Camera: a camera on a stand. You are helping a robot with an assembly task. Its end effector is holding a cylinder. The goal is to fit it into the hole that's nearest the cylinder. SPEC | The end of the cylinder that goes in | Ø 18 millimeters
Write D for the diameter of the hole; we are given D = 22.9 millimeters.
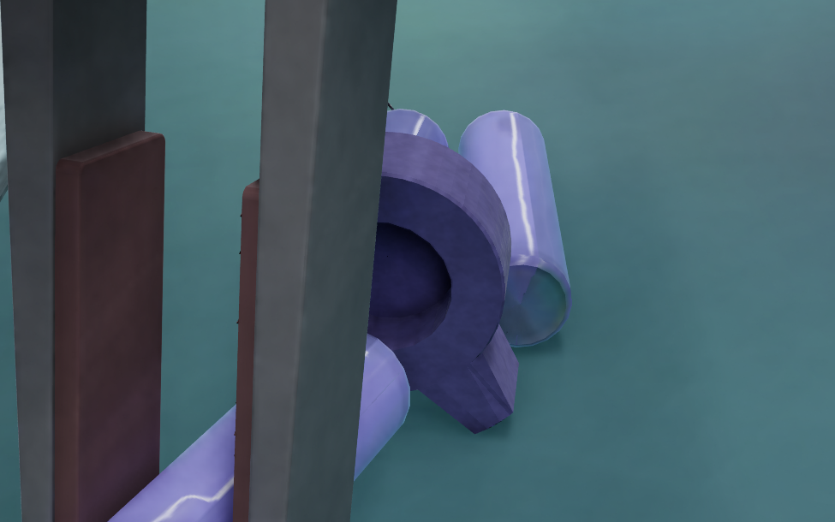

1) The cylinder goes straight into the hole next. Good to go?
No. Swing the cylinder's back end 15° right and 3° away from the camera, pivoting on its leading end. Then guide it straight in.
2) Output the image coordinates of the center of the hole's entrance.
(378, 287)
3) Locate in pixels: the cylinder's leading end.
(353, 383)
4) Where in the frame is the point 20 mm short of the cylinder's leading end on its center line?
(294, 443)
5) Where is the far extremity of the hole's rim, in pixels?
(361, 347)
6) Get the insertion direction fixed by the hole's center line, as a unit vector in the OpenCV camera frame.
[0.15, -0.42, 0.89]
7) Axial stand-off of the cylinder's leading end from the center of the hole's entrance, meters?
0.0277 m
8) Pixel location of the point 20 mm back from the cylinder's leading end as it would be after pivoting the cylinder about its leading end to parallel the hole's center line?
(330, 465)
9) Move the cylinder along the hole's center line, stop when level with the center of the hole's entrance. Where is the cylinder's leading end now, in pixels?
(379, 289)
